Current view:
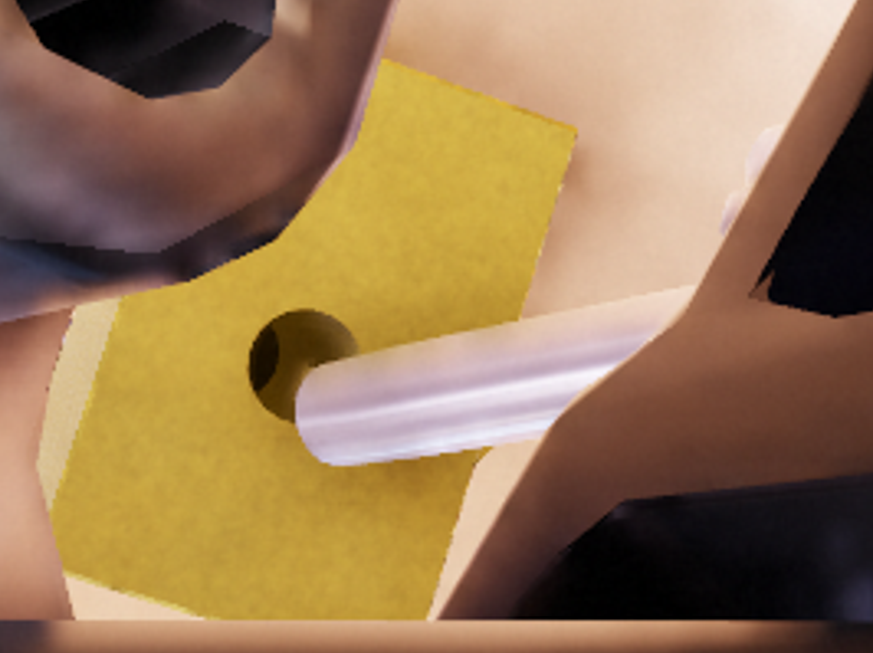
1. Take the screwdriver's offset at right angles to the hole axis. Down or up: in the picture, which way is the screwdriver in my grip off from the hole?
down
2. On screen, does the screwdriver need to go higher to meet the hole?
Yes
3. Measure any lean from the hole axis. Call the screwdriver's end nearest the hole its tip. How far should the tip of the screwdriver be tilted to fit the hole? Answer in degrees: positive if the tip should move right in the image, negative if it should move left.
+25°
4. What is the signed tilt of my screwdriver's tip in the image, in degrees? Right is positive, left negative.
-25°
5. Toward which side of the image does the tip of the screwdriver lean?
Left
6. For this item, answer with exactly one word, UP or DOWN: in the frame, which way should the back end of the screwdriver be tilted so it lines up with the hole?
DOWN
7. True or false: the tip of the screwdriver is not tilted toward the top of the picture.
True
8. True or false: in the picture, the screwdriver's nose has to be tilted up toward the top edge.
True
